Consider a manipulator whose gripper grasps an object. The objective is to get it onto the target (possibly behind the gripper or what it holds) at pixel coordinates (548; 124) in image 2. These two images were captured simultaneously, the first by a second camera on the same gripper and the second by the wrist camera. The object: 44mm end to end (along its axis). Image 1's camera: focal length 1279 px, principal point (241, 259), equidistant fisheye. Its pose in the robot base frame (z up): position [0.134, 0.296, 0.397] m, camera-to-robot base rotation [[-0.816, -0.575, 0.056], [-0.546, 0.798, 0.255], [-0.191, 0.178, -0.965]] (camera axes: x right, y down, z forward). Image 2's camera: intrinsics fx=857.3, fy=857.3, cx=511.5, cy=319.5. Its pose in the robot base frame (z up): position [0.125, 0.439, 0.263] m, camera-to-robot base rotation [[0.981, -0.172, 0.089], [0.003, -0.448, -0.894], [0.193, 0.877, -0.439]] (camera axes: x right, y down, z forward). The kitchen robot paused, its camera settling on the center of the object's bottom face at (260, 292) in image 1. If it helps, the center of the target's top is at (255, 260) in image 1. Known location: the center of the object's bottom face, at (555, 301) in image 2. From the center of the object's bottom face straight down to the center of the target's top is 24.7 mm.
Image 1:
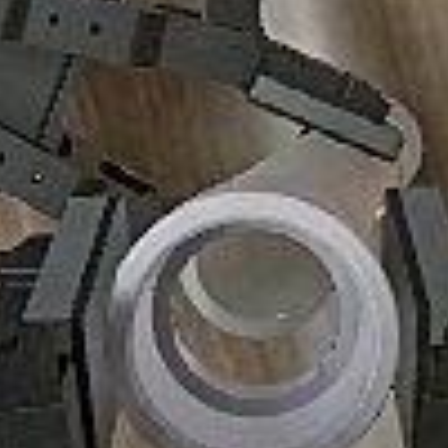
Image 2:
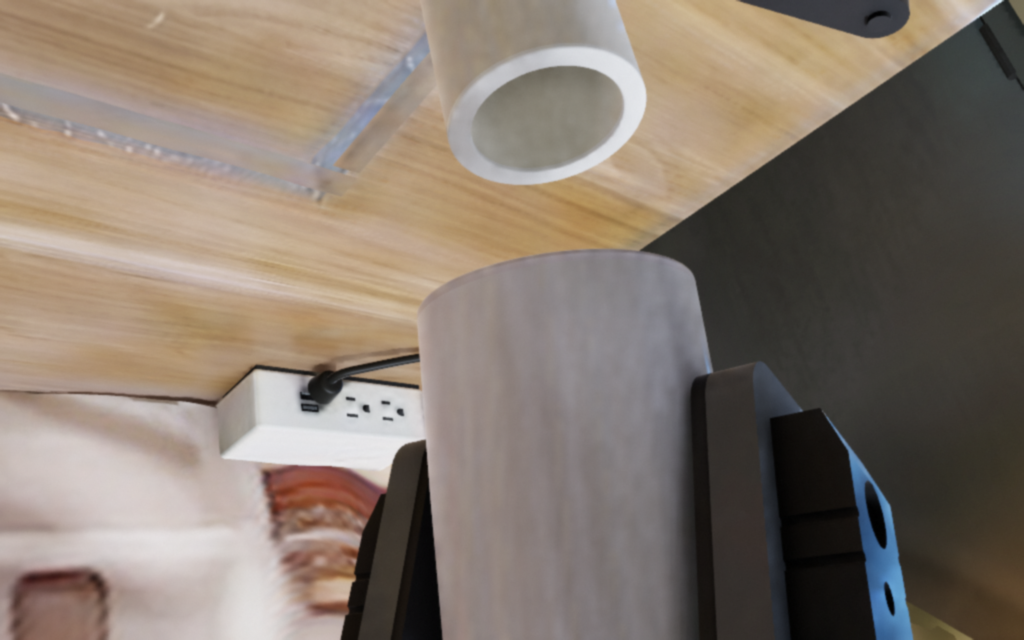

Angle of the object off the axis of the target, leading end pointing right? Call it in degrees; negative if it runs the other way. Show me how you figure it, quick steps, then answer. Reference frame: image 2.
Leading end at (555, 301)
30 mm back along its center line: (588, 554)
If it were straight, that would be at (615, 545)
The difference has a component of 29.7 px left
At about 9.15 px/mm, that's 29.7 / 9.15 = 3.2 mm
Its rear end leans asin(3.2 / 30) = 6° that way, so its leading end points right
=> 6
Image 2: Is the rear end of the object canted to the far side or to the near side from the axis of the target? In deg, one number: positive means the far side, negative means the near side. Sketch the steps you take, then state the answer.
If it were straight, the object would be seen about 63° from end-on
It's seen about 72° from end-on
Its rear end leans 72 - 63 = 9° to the far side, so its leading end points to the near side
=> 9
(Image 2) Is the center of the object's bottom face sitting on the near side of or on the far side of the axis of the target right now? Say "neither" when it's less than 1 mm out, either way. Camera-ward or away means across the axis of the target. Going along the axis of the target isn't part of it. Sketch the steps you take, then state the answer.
Image 2: leading end at (555, 301), target at (548, 124)
Image 1: leading end at (260, 292), target at (255, 260)
Let g be the gap along the axis, d the offset away from image 2's camera, and s the offset to the right in image 2
s ≈ -4.8 mm
In image 2 it looks 20.6 mm out along the axis: 0.79 g + 0.61 d + 0.02 s = 20.6
In image 1 it looks 2.9 mm out along the axis: 0.25 g - 0.9 d + 0.35 s = 2.9
Solving: g = 24.8 mm, d = 1.8 mm
=> far side
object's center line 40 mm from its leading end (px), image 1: (251, 335)
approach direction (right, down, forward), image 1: [0.19, -0.18, 0.97]
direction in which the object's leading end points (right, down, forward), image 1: [0.04, -0.10, 0.99]
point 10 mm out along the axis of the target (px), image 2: (564, 185)
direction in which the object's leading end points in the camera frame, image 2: [-0.11, -0.95, 0.30]
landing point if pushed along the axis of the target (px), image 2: (515, 142)
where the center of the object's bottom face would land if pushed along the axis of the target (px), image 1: (286, 262)
